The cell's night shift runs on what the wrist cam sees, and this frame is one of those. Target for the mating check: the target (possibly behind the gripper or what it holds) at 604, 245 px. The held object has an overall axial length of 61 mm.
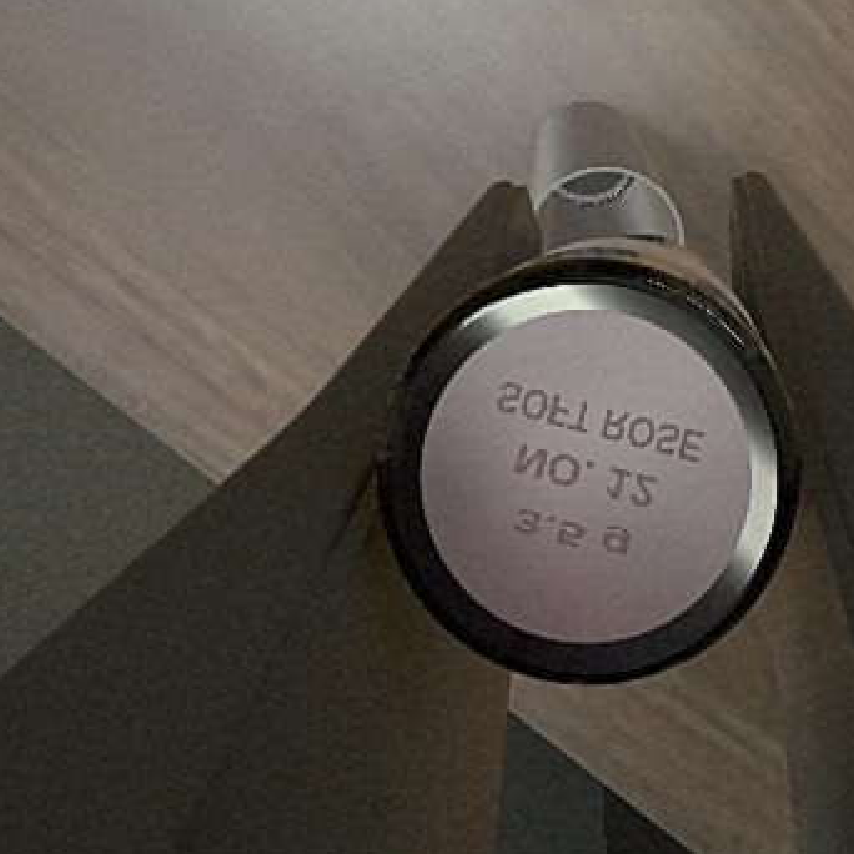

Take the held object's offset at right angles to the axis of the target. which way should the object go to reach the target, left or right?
left
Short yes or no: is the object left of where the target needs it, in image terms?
No
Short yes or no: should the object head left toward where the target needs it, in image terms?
Yes
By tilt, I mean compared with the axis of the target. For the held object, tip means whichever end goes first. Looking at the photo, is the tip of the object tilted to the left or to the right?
To the right.
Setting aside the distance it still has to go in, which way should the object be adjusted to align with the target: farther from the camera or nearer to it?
Nearer
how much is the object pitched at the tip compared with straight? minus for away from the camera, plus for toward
-14°
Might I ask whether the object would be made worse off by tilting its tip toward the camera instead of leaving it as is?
No
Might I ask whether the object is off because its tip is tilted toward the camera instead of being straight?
No
